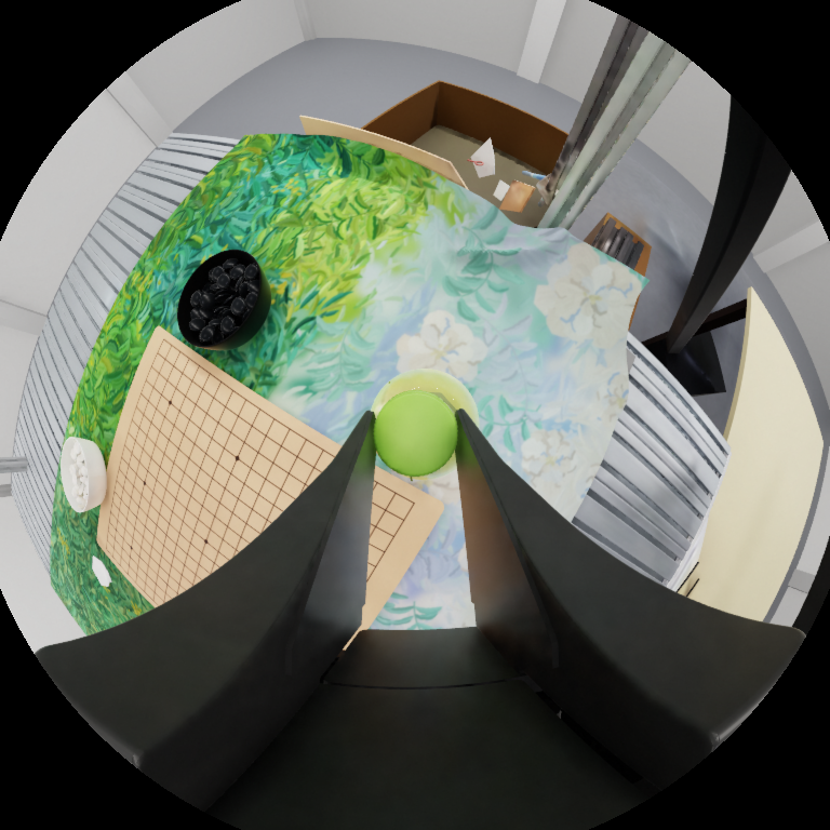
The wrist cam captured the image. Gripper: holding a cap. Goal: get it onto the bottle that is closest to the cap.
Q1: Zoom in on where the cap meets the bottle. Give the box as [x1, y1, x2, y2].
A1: [360, 370, 510, 520]
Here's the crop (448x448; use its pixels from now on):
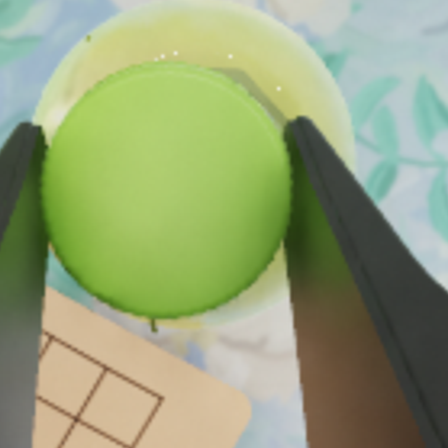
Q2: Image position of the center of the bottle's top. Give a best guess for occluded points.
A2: (202, 156)
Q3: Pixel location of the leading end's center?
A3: (166, 183)
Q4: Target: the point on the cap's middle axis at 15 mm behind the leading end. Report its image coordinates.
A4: (167, 193)
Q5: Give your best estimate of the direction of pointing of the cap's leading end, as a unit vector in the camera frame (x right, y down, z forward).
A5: [-0.01, -0.02, 1.00]
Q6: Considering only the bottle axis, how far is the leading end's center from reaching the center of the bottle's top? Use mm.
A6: Hard to tell when looking along the axis: roughly 0 to 8 mm. A side view would help.
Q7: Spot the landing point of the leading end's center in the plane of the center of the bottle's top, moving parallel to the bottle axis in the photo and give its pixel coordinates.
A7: (166, 183)
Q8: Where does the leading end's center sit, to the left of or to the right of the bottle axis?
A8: Left
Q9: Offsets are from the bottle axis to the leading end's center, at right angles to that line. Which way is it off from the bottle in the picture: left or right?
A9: Left
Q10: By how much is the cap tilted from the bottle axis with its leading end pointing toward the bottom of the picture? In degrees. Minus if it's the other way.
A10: -4
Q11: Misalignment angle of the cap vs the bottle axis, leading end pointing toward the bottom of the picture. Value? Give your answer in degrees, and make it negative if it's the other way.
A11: -4
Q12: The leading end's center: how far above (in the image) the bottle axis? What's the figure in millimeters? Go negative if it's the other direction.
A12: -3.7
